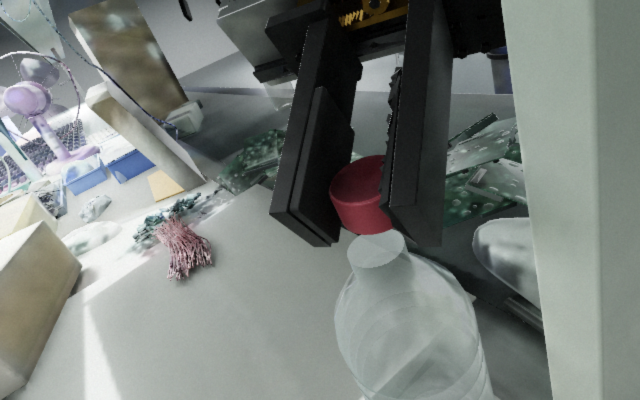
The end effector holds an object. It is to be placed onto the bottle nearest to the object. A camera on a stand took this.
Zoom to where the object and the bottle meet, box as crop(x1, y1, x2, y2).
crop(310, 130, 480, 300)
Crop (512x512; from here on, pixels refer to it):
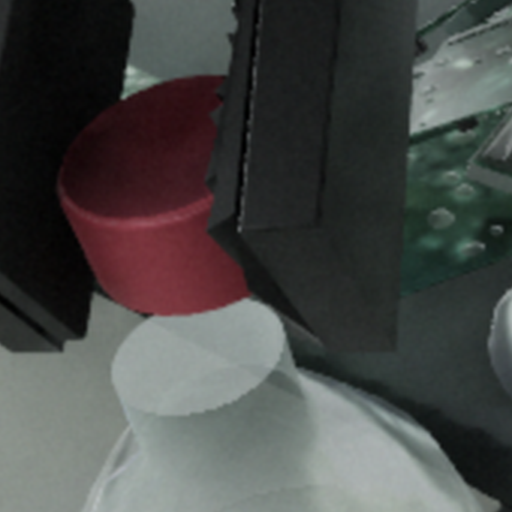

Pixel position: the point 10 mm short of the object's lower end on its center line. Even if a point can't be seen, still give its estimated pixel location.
[176, 171]

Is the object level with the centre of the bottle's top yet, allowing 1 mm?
No

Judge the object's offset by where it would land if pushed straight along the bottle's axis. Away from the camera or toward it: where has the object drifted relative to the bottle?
Toward it

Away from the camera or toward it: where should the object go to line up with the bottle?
Away from it

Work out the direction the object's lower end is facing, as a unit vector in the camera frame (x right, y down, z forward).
[0.38, 0.73, 0.56]

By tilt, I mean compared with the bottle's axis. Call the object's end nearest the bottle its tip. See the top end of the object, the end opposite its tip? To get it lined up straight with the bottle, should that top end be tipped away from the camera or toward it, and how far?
Away from the camera, 7 degrees.

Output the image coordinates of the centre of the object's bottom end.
[204, 238]

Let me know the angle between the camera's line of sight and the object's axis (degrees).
51

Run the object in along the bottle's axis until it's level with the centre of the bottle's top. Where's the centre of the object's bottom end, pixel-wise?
[245, 361]

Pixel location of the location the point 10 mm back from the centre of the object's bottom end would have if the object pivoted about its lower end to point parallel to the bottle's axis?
[178, 164]

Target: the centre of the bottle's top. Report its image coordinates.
[196, 352]

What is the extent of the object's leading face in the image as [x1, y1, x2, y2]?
[97, 164, 318, 322]

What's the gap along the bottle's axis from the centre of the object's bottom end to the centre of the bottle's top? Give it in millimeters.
18.3 mm

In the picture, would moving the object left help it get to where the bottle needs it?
Yes

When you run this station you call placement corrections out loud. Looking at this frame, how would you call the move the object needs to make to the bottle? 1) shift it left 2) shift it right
1
